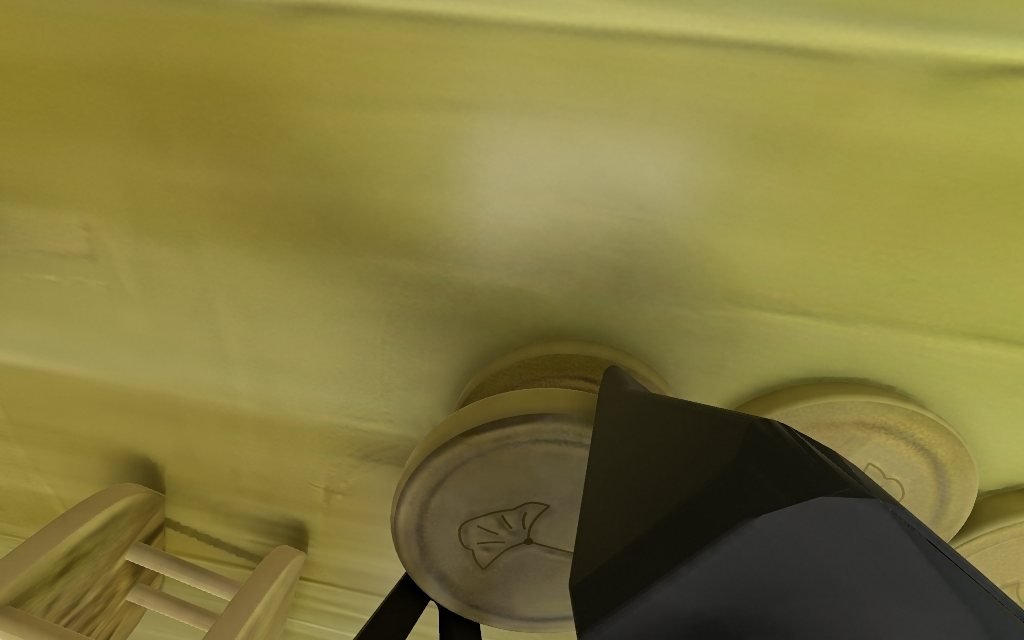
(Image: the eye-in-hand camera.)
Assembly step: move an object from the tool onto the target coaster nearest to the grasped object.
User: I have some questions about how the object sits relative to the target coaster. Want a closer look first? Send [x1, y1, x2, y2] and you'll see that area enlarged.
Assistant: [360, 160, 810, 610]
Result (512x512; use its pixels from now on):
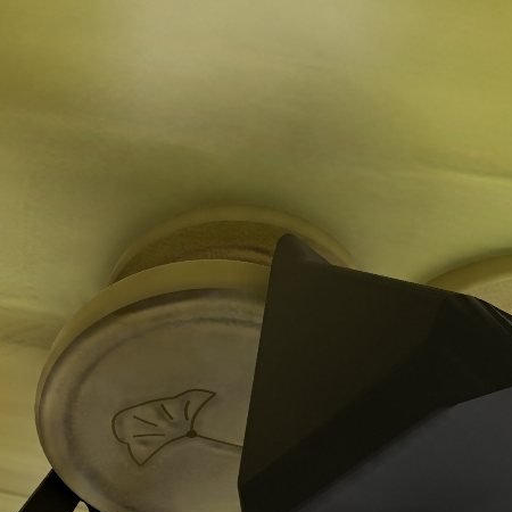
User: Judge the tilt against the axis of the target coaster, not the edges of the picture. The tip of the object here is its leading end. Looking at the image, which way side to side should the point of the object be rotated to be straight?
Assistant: Right
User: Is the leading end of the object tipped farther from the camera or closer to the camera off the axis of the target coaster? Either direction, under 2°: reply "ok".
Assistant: ok
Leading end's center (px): [207, 397]
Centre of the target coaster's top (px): [234, 340]
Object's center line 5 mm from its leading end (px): [209, 415]
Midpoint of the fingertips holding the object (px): [191, 356]
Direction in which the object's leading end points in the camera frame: [0.01, -0.37, 0.93]
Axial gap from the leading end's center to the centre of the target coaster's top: 20 mm
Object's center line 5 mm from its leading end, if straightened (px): [206, 415]
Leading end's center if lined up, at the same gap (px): [235, 399]
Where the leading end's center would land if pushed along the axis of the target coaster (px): [211, 338]
